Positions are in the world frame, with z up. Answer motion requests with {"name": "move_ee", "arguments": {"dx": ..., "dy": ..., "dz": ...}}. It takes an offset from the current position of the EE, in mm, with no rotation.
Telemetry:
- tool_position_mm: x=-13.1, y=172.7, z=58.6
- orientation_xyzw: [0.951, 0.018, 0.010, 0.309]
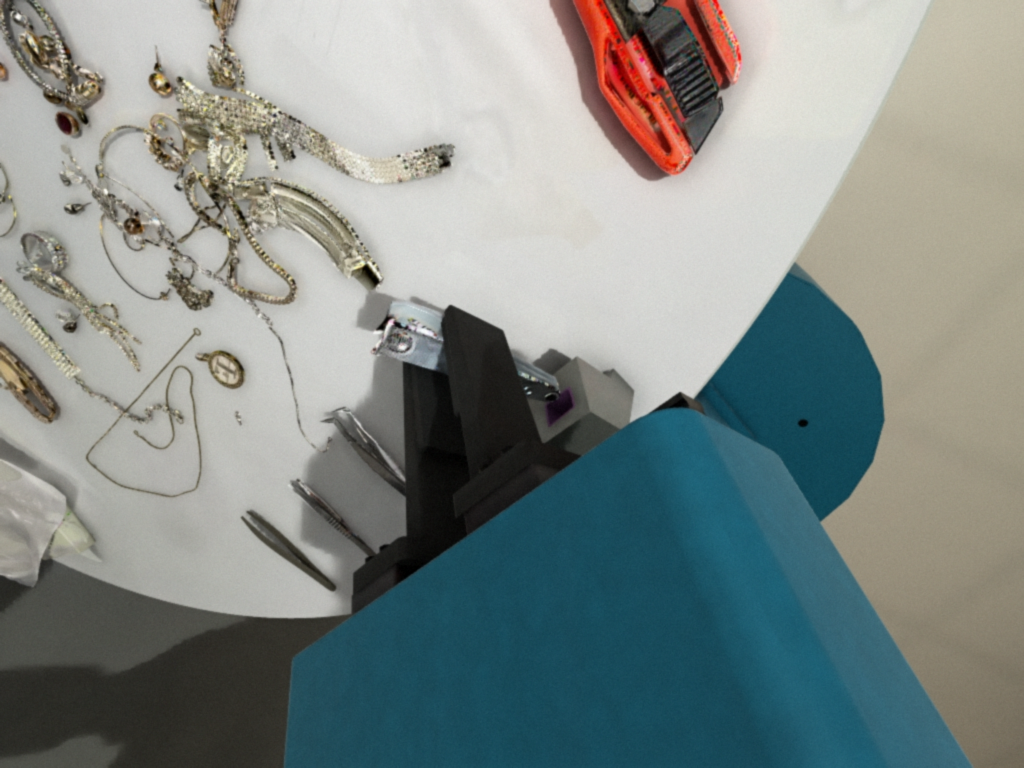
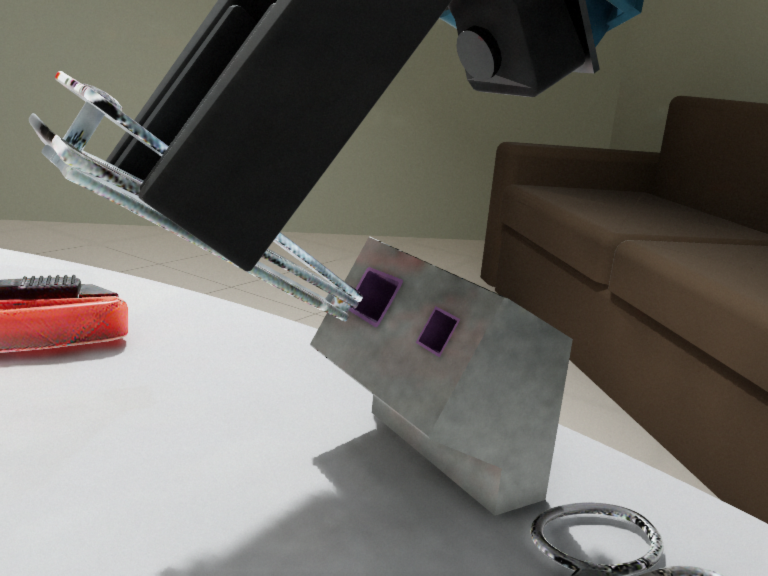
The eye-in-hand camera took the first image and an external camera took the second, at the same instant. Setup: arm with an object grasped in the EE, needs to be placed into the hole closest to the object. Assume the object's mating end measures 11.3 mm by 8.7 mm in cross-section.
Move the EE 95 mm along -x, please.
{"name": "move_ee", "arguments": {"dx": -95.0, "dy": 0.0, "dz": 0.0}}
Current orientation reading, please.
[0.951, 0.018, 0.010, 0.309]
